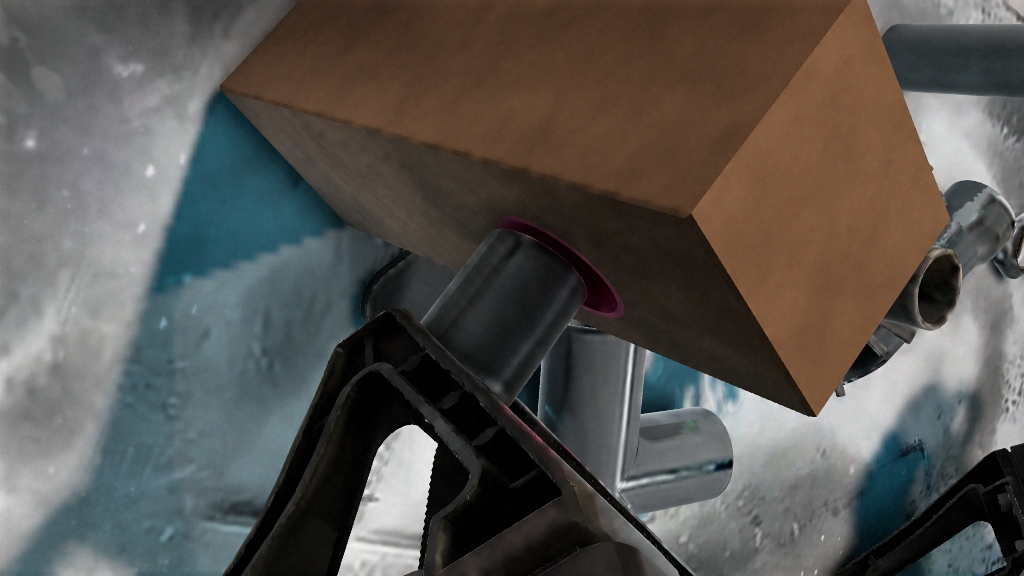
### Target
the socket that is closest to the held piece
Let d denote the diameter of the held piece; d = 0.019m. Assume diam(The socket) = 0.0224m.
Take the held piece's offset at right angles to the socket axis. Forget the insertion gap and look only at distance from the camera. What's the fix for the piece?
Move it toward the camera.

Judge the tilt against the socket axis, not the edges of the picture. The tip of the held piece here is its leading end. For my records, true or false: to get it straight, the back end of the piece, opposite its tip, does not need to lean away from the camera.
False

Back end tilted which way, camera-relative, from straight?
Toward the camera.

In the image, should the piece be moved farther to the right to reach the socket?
Yes

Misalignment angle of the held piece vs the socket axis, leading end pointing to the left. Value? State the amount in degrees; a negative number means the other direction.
1.6

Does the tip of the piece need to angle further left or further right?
Further right

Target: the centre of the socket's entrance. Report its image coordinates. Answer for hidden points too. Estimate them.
[560, 268]

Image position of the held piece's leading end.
[539, 263]

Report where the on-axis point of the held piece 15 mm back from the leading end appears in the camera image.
[486, 334]

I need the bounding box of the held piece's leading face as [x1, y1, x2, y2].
[491, 224, 588, 301]

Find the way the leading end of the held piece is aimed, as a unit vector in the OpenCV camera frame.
[0.57, -0.76, 0.33]

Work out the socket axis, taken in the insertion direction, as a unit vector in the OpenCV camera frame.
[0.60, -0.76, 0.24]

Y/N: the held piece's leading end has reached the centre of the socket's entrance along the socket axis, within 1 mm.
Yes

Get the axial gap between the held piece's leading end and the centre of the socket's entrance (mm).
0.7

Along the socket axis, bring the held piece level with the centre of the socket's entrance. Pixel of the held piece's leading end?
[542, 260]

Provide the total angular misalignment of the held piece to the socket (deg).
5.4
